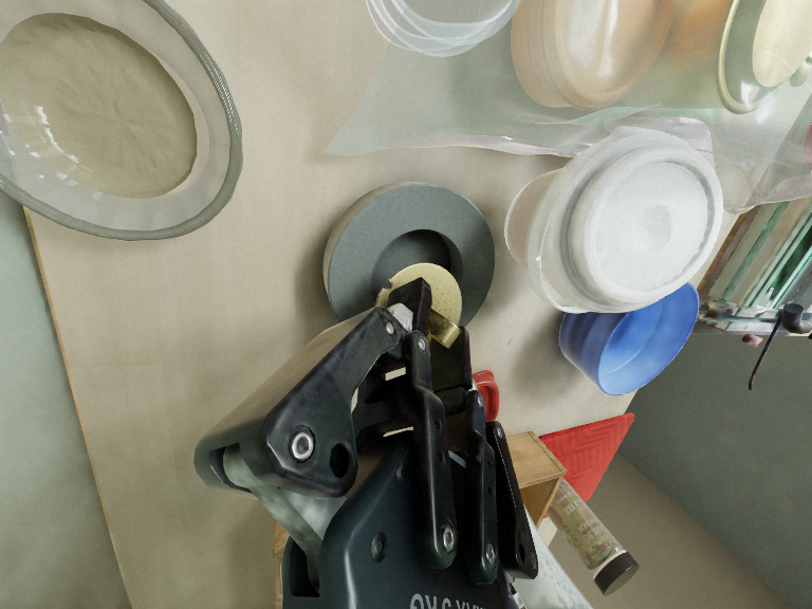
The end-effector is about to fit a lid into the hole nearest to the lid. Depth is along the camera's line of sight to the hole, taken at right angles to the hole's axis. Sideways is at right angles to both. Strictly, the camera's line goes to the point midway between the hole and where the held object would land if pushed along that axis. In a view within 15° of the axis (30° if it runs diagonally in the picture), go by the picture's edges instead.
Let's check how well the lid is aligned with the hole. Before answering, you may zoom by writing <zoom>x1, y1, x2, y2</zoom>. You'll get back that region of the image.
<zoom>260, 140, 530, 410</zoom>
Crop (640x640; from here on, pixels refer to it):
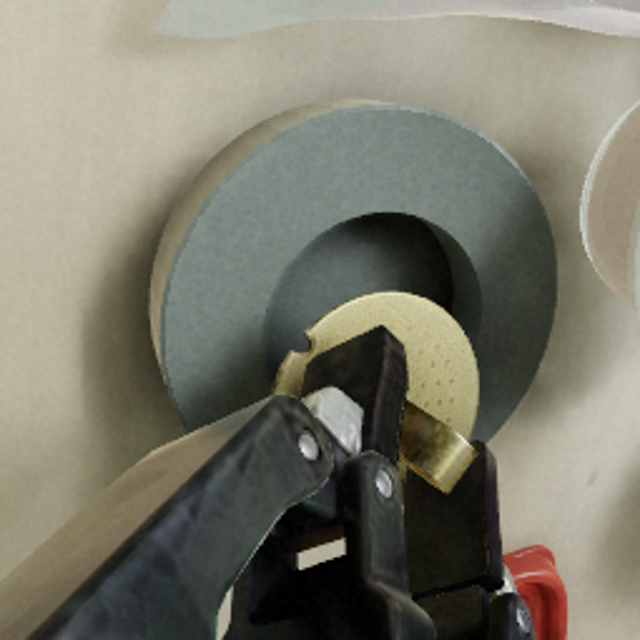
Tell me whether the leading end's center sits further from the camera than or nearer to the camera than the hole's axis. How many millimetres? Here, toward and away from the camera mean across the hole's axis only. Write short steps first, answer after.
Leading end at (376, 413), hole at (377, 331)
Gap along the axis ≈ 17.7 mm
Pushed straight in, it lands at (350, 384)
Its miss has a component of 18.8 px further from the camera
Scale that way ≈ 3.34 px/mm
Offset = 18.8 / 3.34 = 5.6 mm
=> 5.6 mm further
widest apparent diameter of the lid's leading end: 247 px
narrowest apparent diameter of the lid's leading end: 198 px
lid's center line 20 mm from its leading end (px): (425, 439)
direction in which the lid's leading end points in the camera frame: [-0.49, -0.24, 0.84]
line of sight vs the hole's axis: 30°
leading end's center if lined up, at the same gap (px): (406, 357)
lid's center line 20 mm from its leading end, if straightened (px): (411, 454)
